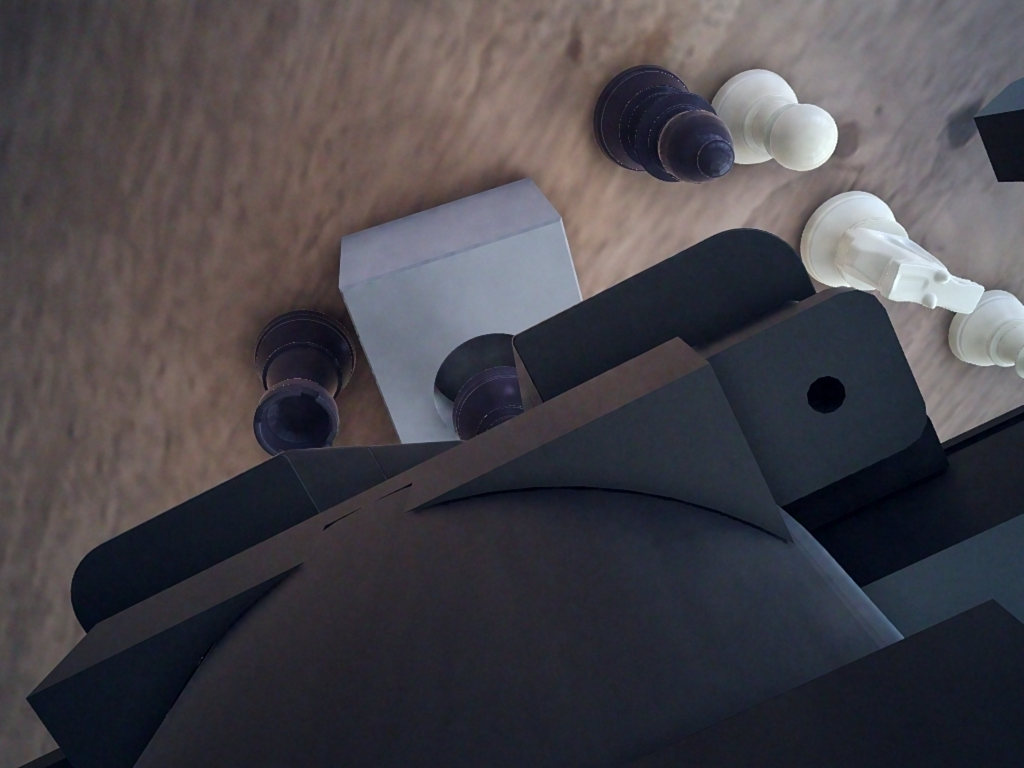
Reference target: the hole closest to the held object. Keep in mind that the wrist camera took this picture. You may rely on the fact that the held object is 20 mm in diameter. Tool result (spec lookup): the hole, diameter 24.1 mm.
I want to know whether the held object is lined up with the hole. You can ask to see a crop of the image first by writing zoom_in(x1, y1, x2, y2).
zoom_in(370, 260, 600, 490)
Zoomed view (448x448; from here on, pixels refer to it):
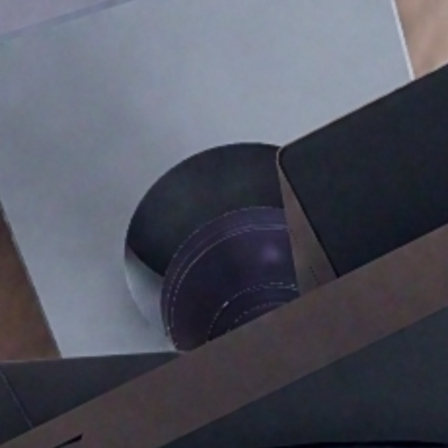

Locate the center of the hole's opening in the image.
[242, 252]

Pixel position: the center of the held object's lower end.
[259, 299]

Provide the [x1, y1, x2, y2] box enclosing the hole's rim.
[124, 143, 359, 356]

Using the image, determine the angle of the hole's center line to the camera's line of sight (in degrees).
27°

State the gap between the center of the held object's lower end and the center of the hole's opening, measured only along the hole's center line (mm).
3.1 mm

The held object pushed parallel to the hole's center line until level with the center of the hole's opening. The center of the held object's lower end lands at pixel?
[254, 285]

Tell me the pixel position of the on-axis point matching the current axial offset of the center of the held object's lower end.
[247, 266]

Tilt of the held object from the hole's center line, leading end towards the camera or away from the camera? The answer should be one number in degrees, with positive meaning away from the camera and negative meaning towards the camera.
4

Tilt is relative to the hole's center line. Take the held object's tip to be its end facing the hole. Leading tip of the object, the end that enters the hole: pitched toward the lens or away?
Away

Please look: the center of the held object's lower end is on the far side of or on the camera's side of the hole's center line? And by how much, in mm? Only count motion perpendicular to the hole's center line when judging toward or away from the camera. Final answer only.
Far side, 4.0 mm

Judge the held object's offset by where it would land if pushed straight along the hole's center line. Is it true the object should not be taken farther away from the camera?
Yes

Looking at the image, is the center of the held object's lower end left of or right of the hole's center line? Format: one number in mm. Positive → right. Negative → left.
0.2

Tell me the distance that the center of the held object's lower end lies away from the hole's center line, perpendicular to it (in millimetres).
4.0 mm
